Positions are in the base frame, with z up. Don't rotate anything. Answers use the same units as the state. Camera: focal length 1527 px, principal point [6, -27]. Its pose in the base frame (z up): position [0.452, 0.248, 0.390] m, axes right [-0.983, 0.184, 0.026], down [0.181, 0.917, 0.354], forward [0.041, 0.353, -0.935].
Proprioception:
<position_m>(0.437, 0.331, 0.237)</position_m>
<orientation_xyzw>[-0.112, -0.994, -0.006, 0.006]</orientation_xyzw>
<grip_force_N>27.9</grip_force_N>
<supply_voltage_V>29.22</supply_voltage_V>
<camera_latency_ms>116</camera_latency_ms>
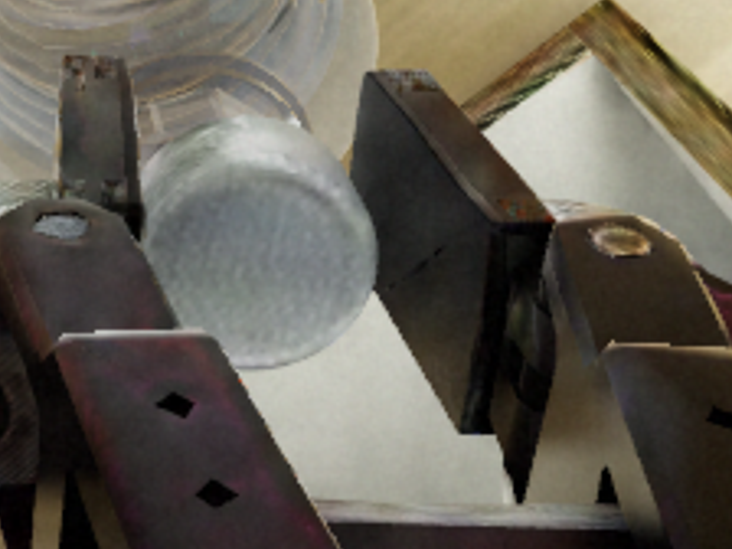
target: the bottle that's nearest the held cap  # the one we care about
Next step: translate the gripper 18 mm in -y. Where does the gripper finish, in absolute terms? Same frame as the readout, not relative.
(0.437, 0.313, 0.237)
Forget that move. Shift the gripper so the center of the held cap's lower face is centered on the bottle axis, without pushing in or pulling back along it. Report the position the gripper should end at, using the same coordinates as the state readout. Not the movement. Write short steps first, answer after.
Now at (0.437, 0.331, 0.237)
Move by (0.003, 0.002, 0.000)
x: 0.437 + 0.003 = 0.440
y: 0.331 + 0.002 = 0.333
z: 0.237 + 0.000 = 0.237
Answer: (0.440, 0.333, 0.237)
